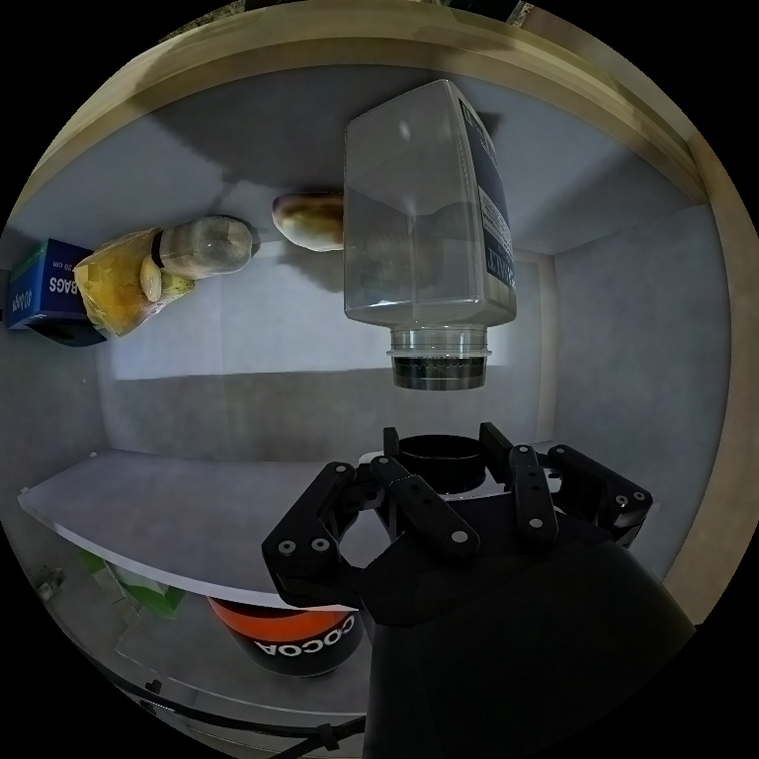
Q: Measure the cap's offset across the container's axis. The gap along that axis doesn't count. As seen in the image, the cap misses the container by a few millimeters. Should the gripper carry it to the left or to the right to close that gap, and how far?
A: To the left, 2.1 mm
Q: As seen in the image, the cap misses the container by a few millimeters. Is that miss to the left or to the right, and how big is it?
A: To the right, 2.1 mm
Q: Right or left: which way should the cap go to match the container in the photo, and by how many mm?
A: Left, 2.1 mm
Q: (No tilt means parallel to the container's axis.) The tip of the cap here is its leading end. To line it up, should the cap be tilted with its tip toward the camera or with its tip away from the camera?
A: Tilt it 6° with its tip toward the camera.
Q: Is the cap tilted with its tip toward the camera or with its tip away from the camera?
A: It's tilted 6° with its tip away from the camera.
